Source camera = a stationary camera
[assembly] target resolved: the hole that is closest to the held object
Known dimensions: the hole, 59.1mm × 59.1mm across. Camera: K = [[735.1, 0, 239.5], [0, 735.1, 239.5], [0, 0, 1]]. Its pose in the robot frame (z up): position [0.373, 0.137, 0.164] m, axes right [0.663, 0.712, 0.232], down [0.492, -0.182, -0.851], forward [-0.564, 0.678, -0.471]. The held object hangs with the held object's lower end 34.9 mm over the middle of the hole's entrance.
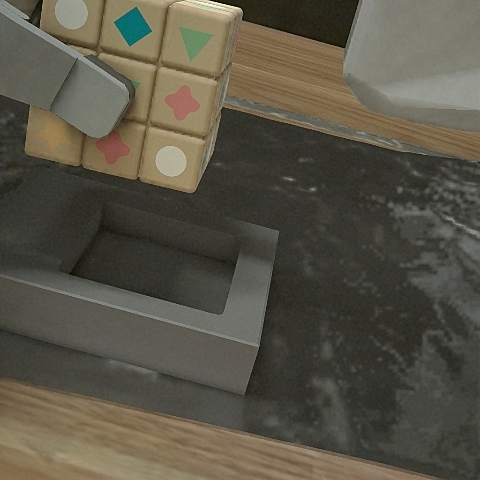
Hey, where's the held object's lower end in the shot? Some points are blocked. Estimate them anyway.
(127,155)
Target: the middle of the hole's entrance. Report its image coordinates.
(158,252)
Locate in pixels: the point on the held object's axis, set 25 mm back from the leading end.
(139,86)
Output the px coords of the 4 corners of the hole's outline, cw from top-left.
(104,200), (243,237), (222,316), (55,270)
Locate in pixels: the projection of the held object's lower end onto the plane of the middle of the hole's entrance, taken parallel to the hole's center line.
(112,239)
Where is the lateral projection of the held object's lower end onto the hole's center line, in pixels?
(175,169)
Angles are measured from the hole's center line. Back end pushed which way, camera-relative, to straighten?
Toward the camera.
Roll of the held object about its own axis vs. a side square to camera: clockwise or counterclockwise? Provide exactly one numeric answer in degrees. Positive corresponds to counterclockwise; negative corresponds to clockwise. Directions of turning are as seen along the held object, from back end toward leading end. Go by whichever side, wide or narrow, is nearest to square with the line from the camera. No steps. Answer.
-10
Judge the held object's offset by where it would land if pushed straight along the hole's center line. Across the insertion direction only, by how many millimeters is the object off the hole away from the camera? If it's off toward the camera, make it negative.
+3.1 mm
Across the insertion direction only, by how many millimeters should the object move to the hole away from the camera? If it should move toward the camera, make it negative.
-3.1 mm
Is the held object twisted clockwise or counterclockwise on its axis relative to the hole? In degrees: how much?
1° counterclockwise
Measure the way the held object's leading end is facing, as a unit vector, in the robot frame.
[0.11, -0.09, -0.99]
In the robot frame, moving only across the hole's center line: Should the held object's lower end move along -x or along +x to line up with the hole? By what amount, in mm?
14.0 mm +x
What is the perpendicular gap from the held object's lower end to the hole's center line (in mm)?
18.0
